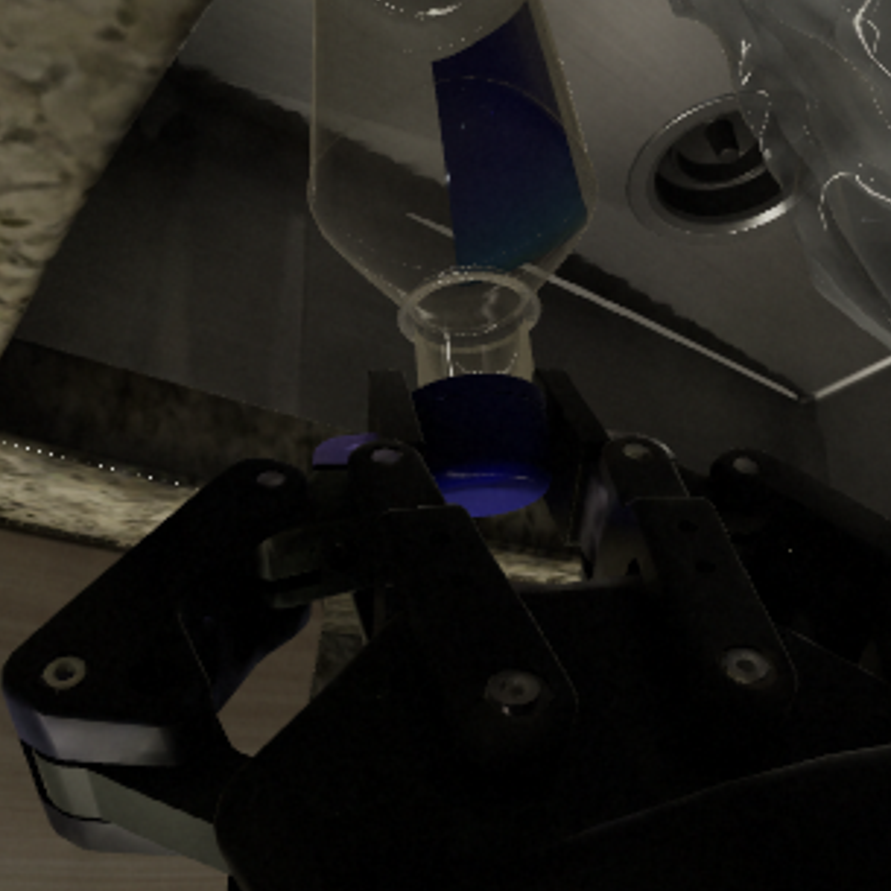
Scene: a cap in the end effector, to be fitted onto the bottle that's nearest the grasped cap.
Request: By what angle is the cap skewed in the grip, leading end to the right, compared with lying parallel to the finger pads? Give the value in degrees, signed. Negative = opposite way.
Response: 0
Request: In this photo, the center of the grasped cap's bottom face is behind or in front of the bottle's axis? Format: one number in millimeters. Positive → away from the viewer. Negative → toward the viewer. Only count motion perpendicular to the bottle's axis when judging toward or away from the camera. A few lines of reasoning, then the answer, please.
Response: Leading end at [472, 406], bottle at [478, 399]
Gap along the axis ≈ 4.3 mm
Pushed straight on, it lands at [470, 388]
Its miss has a component of 11.7 px toward the viewer
Scale that way ≈ 2.15 px/mm
Offset = 11.7 / 2.15 = 5.4 mm
So: -5.4
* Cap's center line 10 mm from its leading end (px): [476, 451]
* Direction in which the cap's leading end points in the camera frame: [-0.03, -0.89, 0.45]
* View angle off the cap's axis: 65°
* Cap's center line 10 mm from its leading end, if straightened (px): [476, 451]
